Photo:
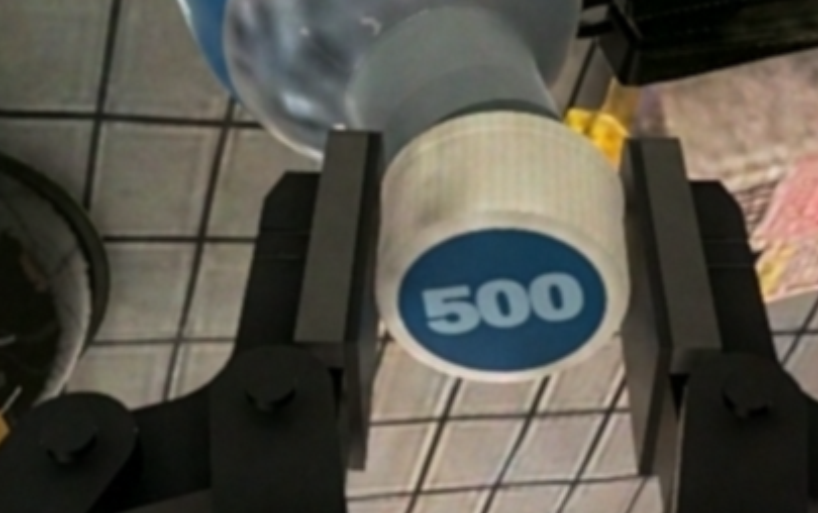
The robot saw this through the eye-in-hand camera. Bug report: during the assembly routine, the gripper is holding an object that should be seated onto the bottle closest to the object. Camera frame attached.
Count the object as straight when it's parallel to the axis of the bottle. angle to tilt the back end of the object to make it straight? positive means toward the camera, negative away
-7°
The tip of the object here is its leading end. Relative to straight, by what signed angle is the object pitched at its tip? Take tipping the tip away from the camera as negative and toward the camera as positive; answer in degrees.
-7°
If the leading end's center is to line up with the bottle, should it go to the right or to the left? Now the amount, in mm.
0.2 mm left
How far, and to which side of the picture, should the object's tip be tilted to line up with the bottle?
17° to the left
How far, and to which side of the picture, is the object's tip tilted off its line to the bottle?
17° to the right
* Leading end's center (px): [501, 205]
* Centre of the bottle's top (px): [484, 175]
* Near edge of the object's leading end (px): [462, 115]
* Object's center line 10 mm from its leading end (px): [502, 261]
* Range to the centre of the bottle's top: 17.3 cm
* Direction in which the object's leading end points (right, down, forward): [-0.01, -0.65, 0.76]
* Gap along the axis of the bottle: 6.3 mm
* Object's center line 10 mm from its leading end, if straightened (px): [527, 259]
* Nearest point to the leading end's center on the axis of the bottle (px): [499, 206]
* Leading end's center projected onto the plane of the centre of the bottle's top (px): [486, 174]
